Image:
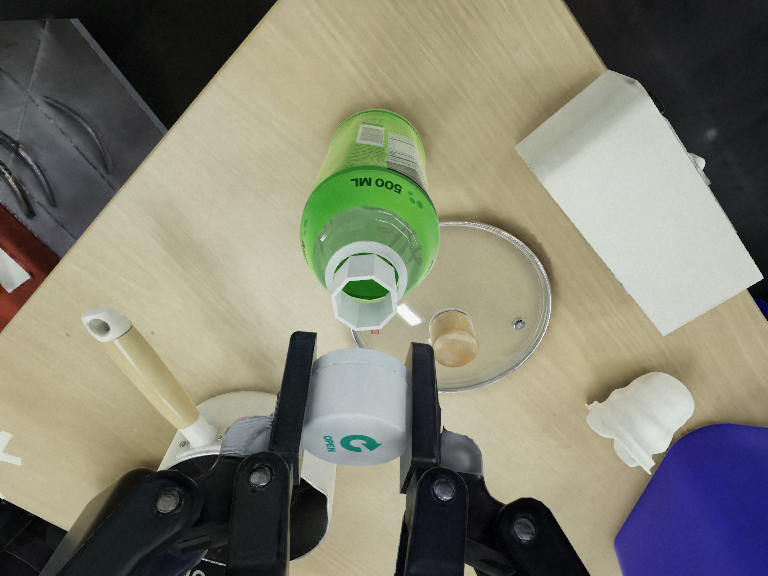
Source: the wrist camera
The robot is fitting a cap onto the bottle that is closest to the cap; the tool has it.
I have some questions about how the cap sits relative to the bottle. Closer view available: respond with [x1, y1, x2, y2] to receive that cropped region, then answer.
[210, 220, 490, 500]
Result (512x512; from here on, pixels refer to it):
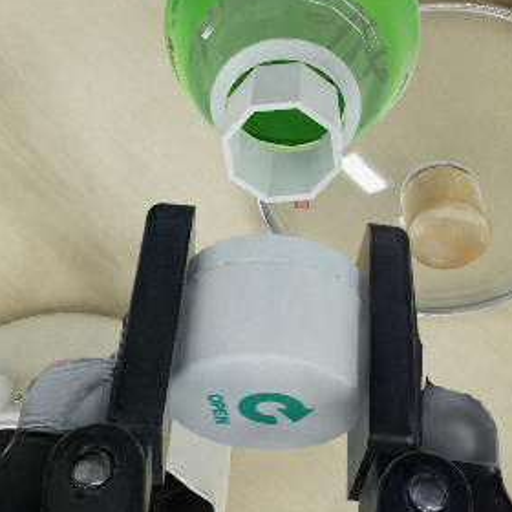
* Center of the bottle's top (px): (282, 154)
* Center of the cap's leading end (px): (273, 287)
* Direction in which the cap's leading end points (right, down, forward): [0.04, -0.72, 0.69]
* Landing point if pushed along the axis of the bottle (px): (284, 157)
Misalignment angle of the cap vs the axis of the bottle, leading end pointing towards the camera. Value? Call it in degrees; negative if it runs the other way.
17
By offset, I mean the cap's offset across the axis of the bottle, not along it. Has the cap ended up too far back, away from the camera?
Yes
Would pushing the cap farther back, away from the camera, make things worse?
Yes
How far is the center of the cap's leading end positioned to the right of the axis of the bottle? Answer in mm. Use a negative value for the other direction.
0.5
